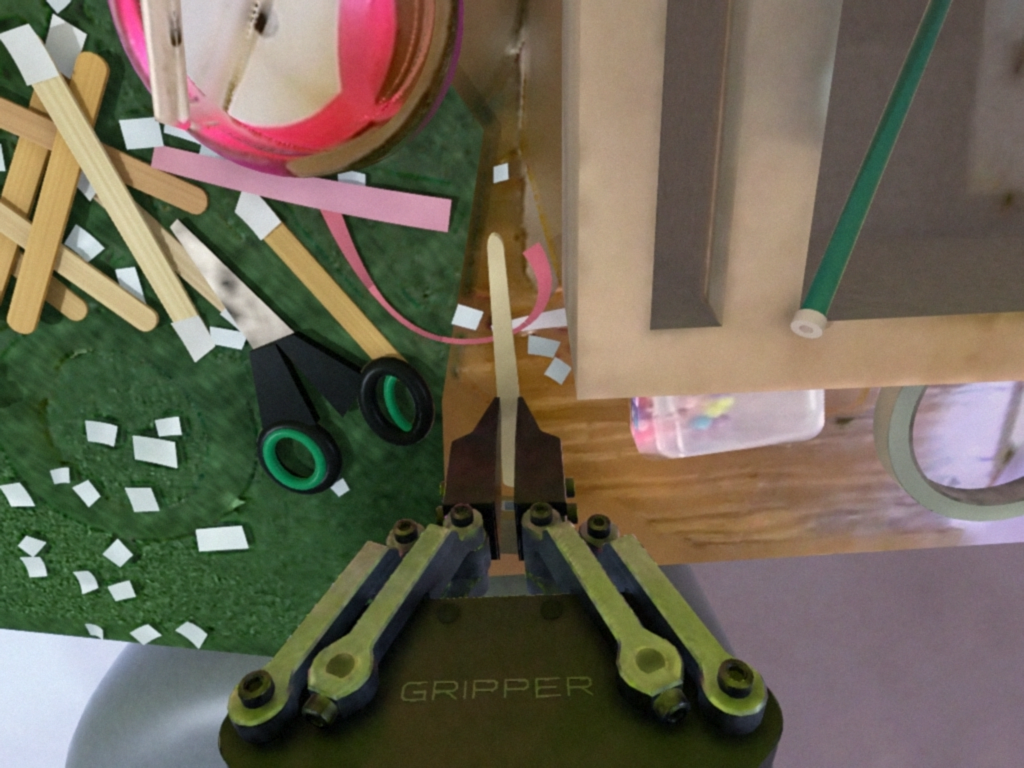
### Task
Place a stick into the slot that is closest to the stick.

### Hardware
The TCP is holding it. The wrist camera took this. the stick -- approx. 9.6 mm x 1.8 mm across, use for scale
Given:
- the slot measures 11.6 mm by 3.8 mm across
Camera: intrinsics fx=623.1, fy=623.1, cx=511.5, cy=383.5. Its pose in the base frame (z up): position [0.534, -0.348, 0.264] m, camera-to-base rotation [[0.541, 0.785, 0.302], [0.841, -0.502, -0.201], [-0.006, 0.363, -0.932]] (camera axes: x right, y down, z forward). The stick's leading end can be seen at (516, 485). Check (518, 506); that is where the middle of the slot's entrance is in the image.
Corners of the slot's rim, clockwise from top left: (504, 501), (532, 502), (532, 511), (503, 509)

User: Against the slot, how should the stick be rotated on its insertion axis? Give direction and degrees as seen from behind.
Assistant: Clockwise 6°
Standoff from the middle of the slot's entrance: 13.6 mm
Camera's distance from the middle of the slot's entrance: 25.3 cm
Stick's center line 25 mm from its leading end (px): (512, 444)

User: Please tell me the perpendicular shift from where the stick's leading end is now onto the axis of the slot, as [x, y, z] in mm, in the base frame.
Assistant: [0.9, -0.3, 1.6]
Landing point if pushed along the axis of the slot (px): (517, 502)

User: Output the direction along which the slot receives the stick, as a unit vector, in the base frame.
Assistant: [0.75, -0.43, -0.51]
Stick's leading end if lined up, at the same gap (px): (516, 489)

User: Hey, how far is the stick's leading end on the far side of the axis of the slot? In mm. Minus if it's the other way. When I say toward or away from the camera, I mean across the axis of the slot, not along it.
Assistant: 1.9

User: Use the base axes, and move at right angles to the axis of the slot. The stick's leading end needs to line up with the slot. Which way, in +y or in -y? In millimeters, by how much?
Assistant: -y, 0.3 mm

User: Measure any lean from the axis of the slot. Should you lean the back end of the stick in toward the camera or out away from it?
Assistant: toward

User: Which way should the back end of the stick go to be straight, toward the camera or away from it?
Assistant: Toward the camera, by 6°.
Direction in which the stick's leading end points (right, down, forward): [0.05, 0.70, 0.72]
